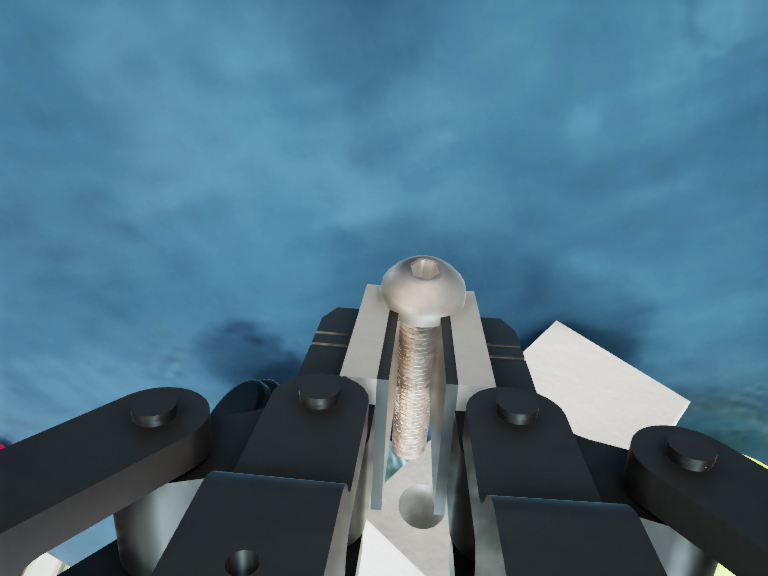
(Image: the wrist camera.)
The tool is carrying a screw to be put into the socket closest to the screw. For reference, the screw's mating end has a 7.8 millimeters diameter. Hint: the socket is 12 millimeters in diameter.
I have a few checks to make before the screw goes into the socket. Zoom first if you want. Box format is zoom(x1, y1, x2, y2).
zoom(310, 326, 560, 576)
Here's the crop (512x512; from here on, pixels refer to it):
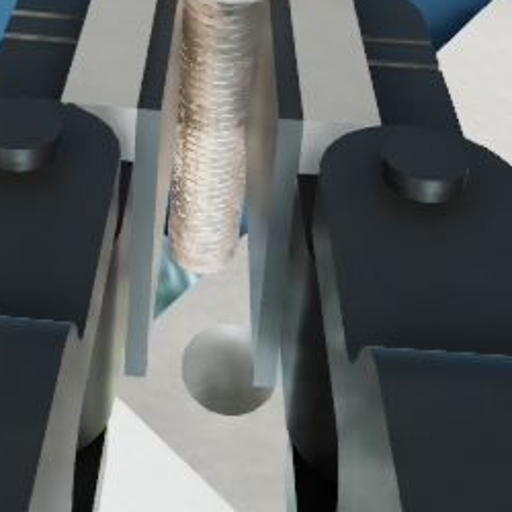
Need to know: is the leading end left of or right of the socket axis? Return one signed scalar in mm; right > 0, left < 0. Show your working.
Leading end at [202, 247], socket at [229, 368]
Gap along the axis ≈ 23.8 mm
Pushed straight in, it lands at [190, 350]
Its miss has a component of 40.6 px left
Scale that way ≈ 8.05 px/mm
Offset = 40.6 / 8.05 = 5.0 mm
Answer: -5.0
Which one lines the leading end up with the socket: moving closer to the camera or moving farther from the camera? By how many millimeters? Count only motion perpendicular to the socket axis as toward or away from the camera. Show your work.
Leading end at [202, 247], socket at [229, 368]
Gap along the axis ≈ 23.8 mm
Pushed straight in, it lands at [190, 350]
Its miss has a component of 11.9 px farther from the camera
Scale that way ≈ 7.53 px/mm
Offset = 11.9 / 7.53 = 1.6 mm
Answer: closer, 1.6 mm
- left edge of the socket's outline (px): [181, 360]
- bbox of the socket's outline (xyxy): [181, 324, 277, 415]
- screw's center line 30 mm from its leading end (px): [218, 75]
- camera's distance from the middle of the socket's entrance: 16.3 cm
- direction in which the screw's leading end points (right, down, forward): [-0.02, 0.73, 0.69]
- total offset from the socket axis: 5.3 mm
